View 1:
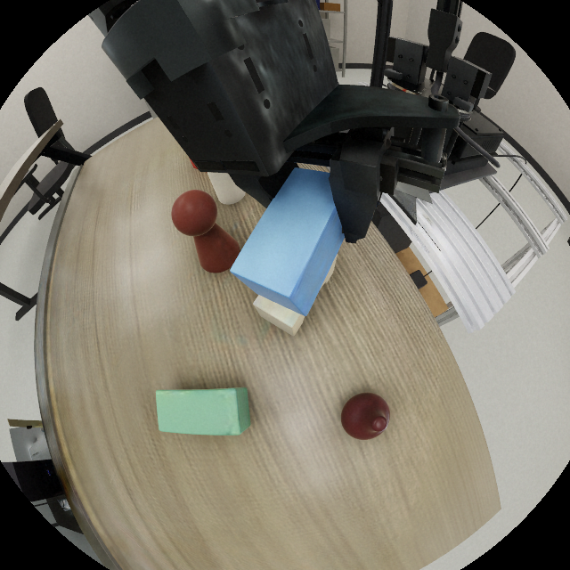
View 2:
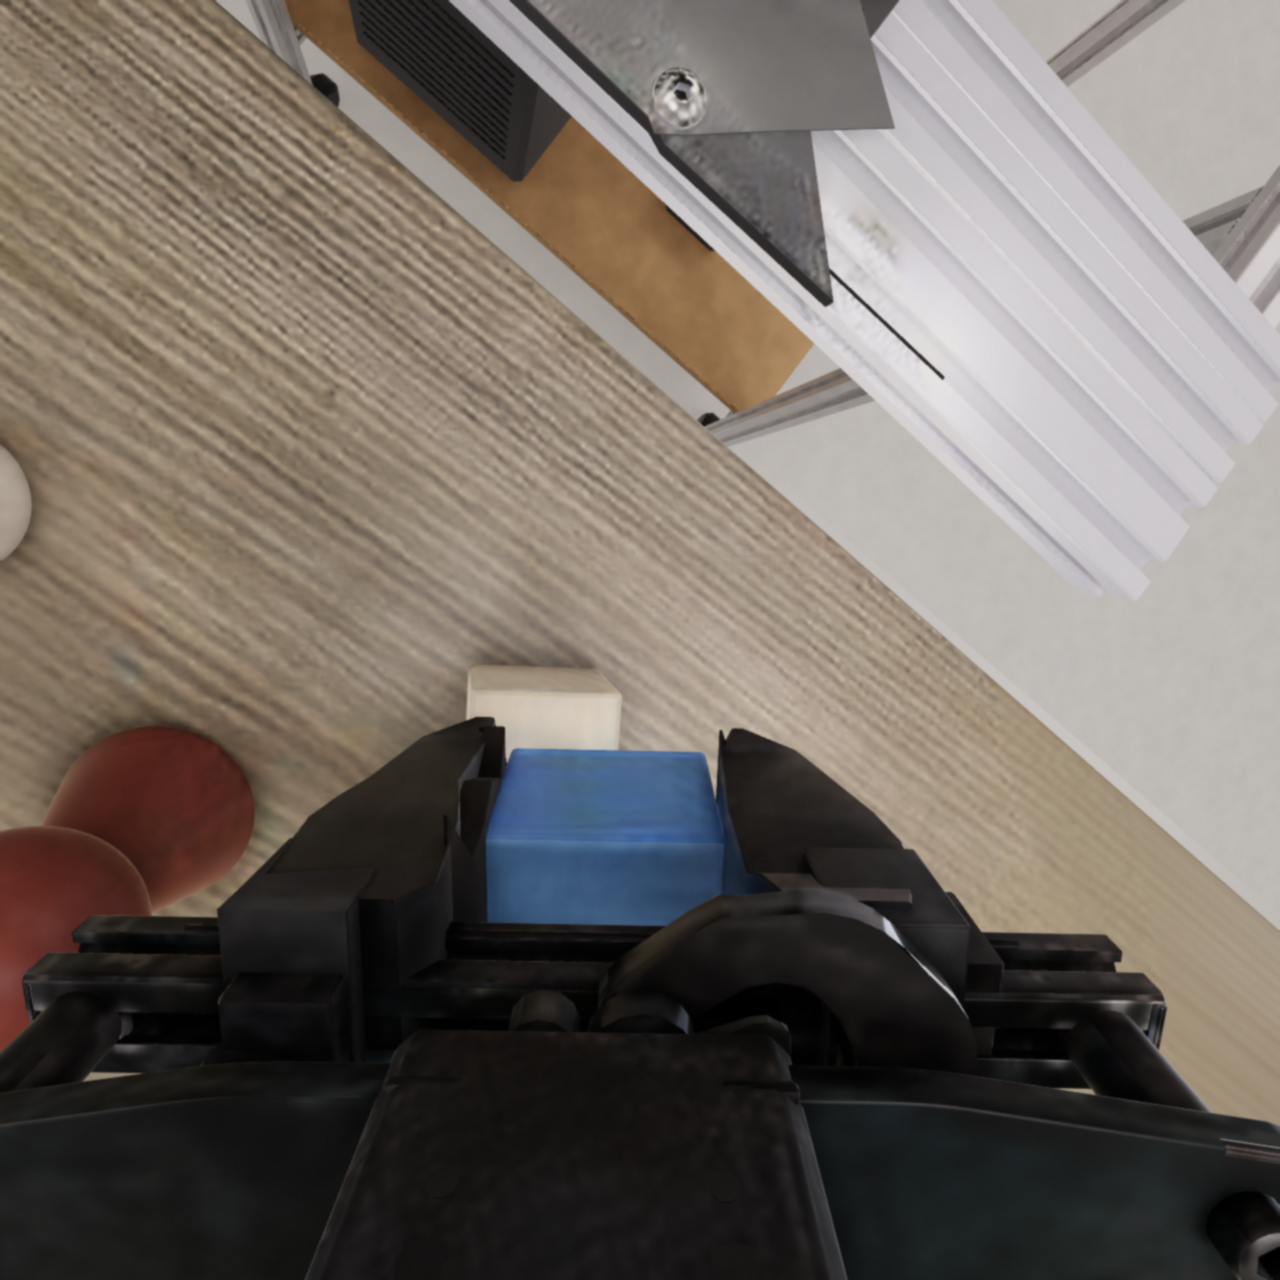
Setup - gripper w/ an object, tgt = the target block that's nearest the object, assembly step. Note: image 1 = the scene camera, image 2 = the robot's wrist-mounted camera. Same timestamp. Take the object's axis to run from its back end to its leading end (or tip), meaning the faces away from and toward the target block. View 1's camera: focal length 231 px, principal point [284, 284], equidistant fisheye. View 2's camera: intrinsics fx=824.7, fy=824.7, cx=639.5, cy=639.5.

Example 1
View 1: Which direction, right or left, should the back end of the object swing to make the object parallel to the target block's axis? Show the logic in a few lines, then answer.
Leading end at [307, 252]
20 mm back along its center line: [296, 230]
If it were straight, that would be at [307, 228]
The difference has a component of 11.2 px left
At about 2.36 px/mm, that's 11.2 / 2.36 = 4.7 mm
Its back end leans asin(4.7 / 20) = 14° that way, so its leading end points right
Answer: Right

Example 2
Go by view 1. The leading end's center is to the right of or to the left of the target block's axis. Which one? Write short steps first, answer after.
Leading end at [307, 252], target block at [297, 277]
Gap along the axis ≈ 35.9 mm
Pushed straight on, it lands at [306, 282]
Its miss has a component of 9.5 px right
Scale that way ≈ 1.56 px/mm
Offset = 9.5 / 1.56 = 6.1 mm
Answer: Right

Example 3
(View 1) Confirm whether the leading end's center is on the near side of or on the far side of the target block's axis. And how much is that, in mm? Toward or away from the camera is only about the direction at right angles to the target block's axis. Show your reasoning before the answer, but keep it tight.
View 1: leading end at [307, 252], target block at [297, 277]
View 2: leading end at [605, 921], target block at [539, 839]
Let g be the gap along the axis, d the offset away from view 1's camera, and s the offset to the right in view 1
s ≈ 6.1 mm
In view 1 it looks 11.7 mm out along the axis: 0.42 g + 0.91 d - 0.04 s = 11.7
In view 2 it looks 14.9 mm out along the axis: 0.37 g - 0.9 d - 0.24 s = 14.9
Solving: g = 35.9 mm, d = -3.4 mm
Answer: Near side, 3.4 mm

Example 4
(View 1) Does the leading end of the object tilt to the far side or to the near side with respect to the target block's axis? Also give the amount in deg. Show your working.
Leading end at [307, 252]
20 mm back along its center line: [296, 230]
If it were straight, that would be at [307, 228]
The difference has a component of 0.9 px to the near side
At about 1.88 px/mm, that's 0.9 / 1.88 = 0.5 mm
Its back end leans asin(0.5 / 20) = 1° that way, so its leading end points to the far side
Answer: Far side, 1°

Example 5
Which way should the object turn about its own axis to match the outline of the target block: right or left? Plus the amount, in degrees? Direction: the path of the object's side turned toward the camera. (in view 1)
Left, 3°

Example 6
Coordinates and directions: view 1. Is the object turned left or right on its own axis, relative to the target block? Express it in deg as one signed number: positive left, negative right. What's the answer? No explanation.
-3
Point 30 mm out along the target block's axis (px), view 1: [295, 253]
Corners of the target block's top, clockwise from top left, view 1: [301, 234], [338, 252], [292, 328], [251, 303]
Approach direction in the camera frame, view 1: [0.07, 0.39, 0.92]
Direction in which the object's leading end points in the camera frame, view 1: [0.31, 0.35, 0.88]
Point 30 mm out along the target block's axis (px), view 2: [556, 906]
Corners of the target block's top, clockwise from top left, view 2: [469, 687], [624, 691], [604, 980], [455, 987]
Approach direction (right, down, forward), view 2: [-0.21, -0.13, 0.97]
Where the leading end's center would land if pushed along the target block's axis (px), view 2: [575, 838]

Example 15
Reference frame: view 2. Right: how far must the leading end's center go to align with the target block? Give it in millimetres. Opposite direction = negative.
-6.7

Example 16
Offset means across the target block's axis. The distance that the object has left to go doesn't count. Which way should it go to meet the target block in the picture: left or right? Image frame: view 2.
Left
